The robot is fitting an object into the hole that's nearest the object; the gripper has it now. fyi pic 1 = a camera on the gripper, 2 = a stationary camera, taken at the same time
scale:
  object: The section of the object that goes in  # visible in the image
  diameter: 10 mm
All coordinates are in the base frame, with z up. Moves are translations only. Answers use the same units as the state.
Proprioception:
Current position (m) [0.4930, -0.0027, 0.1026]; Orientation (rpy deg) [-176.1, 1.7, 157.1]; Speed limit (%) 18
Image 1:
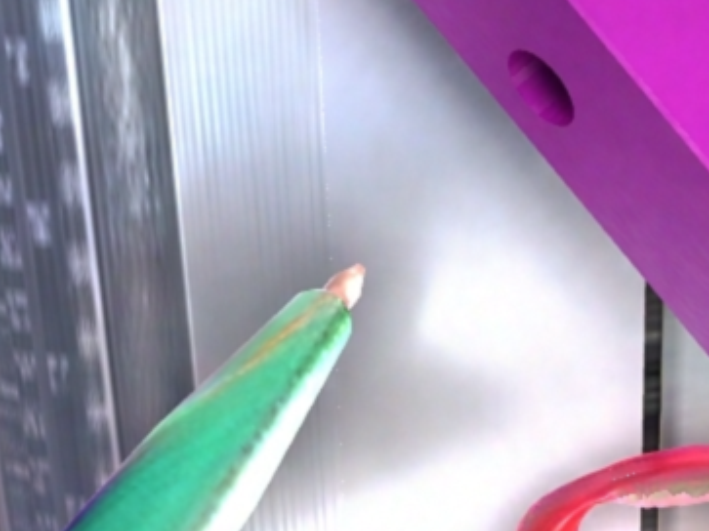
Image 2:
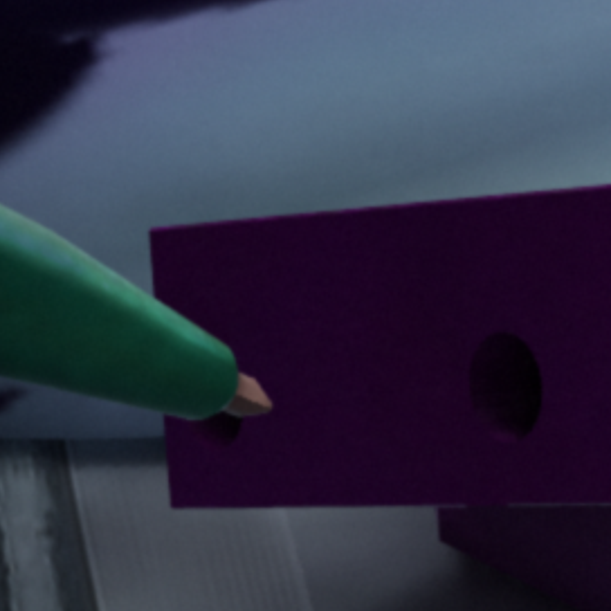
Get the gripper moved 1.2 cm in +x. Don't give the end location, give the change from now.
[0.0120, 0.0000, 0.0000]
